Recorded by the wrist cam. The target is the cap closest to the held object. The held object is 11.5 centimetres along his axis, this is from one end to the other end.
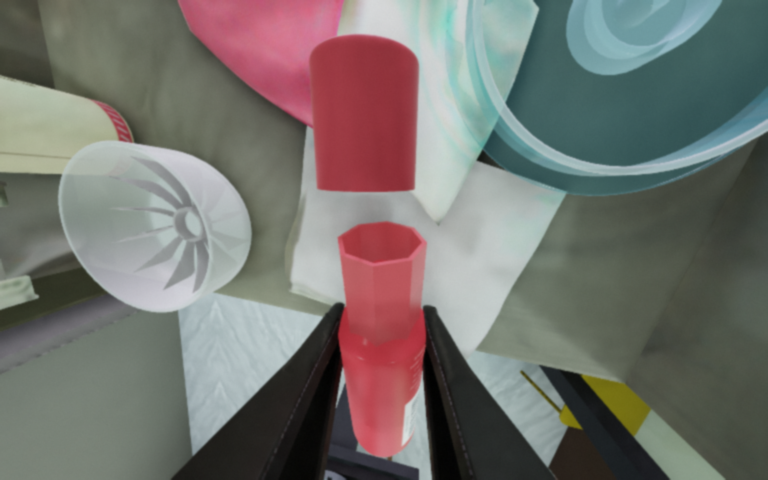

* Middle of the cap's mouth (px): (366, 188)
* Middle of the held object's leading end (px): (381, 239)
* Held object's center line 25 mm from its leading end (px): (382, 298)
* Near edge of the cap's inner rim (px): (365, 191)
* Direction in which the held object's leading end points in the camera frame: [-0.01, -0.87, -0.49]
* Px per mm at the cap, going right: 2.8
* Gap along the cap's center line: 15.0 mm
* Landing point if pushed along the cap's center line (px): (381, 191)
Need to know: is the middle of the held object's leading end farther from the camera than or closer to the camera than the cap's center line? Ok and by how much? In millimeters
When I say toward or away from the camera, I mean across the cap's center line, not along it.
Unclear from this view: probably between 30.0 mm closer and 7.0 mm closer. A closer look or another angle would help.
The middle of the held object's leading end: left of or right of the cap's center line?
Right
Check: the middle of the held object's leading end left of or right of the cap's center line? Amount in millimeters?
4.7 mm right
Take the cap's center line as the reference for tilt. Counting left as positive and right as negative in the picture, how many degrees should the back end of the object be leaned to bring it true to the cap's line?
1.5°
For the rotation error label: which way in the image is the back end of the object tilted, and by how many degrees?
Right, 1.5°
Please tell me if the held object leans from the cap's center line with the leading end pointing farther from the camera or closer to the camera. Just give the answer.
Closer
